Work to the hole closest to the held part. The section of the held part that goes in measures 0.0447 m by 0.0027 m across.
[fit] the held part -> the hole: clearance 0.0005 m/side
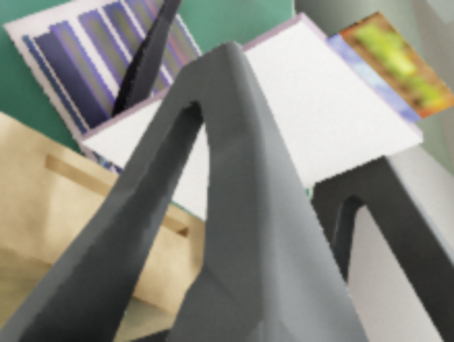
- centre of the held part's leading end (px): (153, 183)
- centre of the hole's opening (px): (123, 199)
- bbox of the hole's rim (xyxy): [44, 152, 188, 239]
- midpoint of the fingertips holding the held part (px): (286, 103)
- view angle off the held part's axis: 48 degrees
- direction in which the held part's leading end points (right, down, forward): [-0.80, 0.40, 0.45]
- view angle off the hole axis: 48 degrees
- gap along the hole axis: 4.8 mm
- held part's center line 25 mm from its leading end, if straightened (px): (231, 146)
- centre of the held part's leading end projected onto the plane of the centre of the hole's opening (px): (139, 190)
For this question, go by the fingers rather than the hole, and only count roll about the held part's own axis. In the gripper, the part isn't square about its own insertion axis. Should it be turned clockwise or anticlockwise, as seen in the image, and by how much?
anticlockwise, 5°
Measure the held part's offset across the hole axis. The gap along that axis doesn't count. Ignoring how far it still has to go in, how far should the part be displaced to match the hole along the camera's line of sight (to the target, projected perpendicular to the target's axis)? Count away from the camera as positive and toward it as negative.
-6.7 mm
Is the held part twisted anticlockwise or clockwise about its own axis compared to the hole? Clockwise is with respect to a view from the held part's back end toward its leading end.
clockwise
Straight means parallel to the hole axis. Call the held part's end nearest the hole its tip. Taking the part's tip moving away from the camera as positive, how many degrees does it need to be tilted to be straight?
-3°
